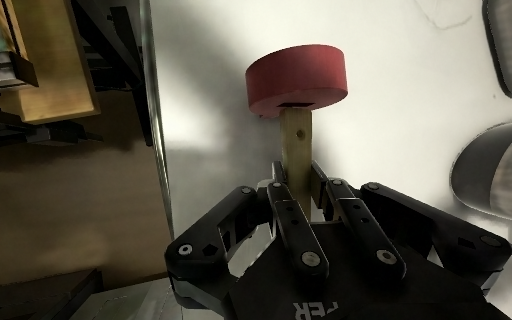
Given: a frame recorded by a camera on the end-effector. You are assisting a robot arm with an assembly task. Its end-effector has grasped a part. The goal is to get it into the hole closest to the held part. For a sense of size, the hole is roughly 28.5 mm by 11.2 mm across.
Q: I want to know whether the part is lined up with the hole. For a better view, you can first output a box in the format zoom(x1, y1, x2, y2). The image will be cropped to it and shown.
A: zoom(240, 70, 370, 200)
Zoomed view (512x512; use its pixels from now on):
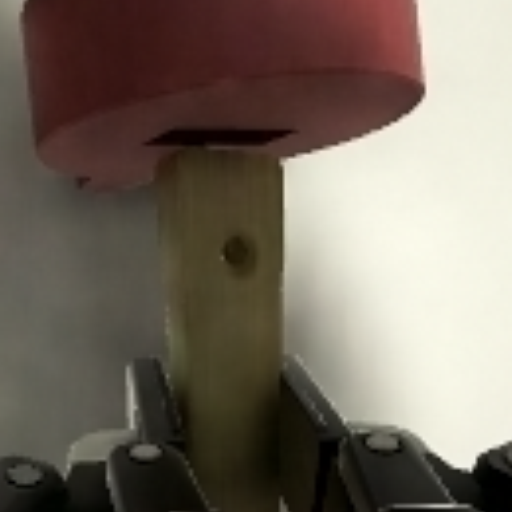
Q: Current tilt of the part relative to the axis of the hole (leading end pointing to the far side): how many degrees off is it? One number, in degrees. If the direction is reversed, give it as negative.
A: 3
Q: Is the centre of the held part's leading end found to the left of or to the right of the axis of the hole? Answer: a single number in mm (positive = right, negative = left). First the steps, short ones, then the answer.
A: Leading end at (219, 153), hole at (221, 137)
Gap along the axis ≈ 2.3 mm
Pushed straight in, it lands at (218, 141)
Its miss has a component of 4.3 px left
Scale that way ≈ 5.48 px/mm
Offset = 4.3 / 5.48 = 0.8 mm
Answer: -0.8
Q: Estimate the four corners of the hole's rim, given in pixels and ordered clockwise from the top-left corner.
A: (140, 145), (172, 127), (302, 129), (264, 144)
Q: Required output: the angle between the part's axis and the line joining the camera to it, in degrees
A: 75°
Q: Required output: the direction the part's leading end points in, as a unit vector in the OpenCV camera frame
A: [-0.04, -1.00, 0.03]
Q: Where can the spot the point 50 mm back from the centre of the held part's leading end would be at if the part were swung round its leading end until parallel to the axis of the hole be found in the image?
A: (247, 416)
